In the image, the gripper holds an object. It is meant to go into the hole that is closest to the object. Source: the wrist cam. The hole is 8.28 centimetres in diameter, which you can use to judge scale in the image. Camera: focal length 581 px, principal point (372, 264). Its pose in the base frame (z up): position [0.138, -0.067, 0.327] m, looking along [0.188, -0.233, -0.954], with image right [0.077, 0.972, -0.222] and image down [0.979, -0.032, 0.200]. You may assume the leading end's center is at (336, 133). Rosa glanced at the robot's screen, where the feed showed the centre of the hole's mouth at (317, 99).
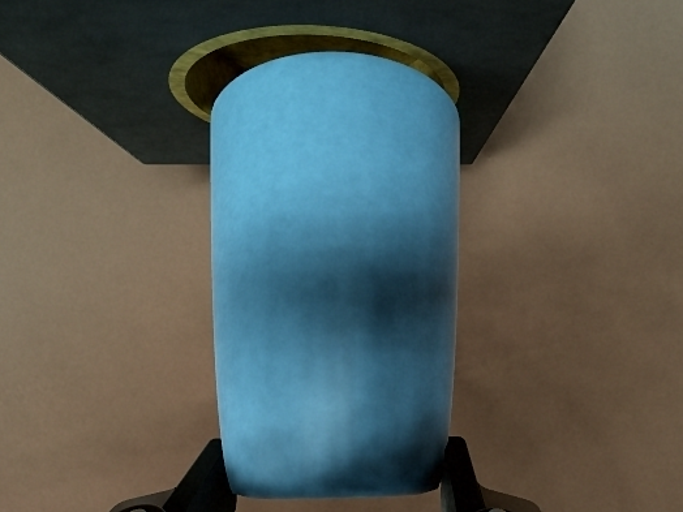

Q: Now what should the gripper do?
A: Swing the object's tail end 13 degrees away from the camera, pivoting on its leading end. Move the object 6 mm left. Then push it straight in.
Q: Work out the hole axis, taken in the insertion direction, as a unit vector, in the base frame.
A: [-0.95, 0.00, -0.31]
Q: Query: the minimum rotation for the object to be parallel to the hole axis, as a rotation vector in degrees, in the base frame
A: [1, 13, -4]
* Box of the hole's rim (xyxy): [184, 34, 444, 141]
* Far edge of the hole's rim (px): (318, 141)
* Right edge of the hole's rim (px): (442, 102)
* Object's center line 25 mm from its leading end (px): (336, 202)
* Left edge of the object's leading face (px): (212, 130)
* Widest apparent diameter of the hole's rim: 260 px
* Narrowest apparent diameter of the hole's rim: 106 px
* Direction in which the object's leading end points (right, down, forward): [-0.02, -0.94, 0.34]
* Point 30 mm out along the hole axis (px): (316, 188)
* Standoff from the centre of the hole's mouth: 11 mm
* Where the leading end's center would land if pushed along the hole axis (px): (336, 99)
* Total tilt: 13 degrees
